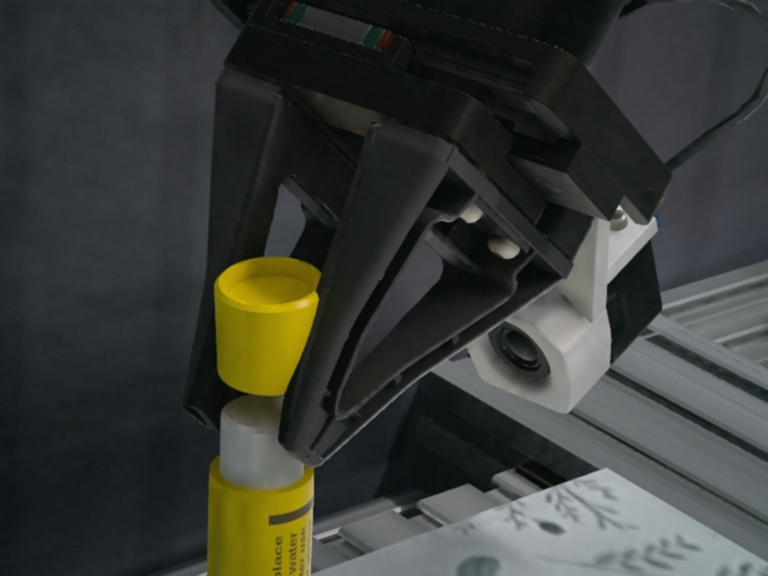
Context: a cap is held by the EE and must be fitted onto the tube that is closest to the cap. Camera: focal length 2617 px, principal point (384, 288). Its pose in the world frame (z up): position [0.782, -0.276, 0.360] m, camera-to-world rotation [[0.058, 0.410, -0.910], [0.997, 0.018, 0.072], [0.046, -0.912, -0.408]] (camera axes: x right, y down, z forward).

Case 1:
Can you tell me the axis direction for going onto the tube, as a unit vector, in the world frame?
[0.00, 0.00, -1.00]
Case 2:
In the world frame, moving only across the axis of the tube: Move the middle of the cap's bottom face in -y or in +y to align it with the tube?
-y
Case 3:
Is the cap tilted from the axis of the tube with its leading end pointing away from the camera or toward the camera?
Away
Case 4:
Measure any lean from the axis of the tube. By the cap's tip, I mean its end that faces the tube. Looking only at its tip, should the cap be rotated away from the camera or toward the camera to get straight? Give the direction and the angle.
Toward the camera, 5°
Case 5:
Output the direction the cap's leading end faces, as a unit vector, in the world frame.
[-0.08, 0.05, -1.00]
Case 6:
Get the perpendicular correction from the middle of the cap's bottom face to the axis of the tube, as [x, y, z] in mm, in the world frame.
[2.2, -2.0, 0.0]
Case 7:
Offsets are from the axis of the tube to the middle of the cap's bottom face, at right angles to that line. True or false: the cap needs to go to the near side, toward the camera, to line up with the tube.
True
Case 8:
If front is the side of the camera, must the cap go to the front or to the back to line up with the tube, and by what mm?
To the front, 2.3 mm.
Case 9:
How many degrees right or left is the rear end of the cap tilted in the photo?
3° left.
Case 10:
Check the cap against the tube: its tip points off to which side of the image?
Right
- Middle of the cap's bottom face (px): (273, 366)
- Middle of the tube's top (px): (263, 410)
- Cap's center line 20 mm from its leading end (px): (271, 290)
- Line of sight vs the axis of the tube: 63°
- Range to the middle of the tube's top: 60.6 cm
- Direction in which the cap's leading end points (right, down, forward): [0.00, 0.88, 0.48]
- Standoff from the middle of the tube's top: 10.2 mm
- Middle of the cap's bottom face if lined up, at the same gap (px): (264, 370)
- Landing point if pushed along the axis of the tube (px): (272, 406)
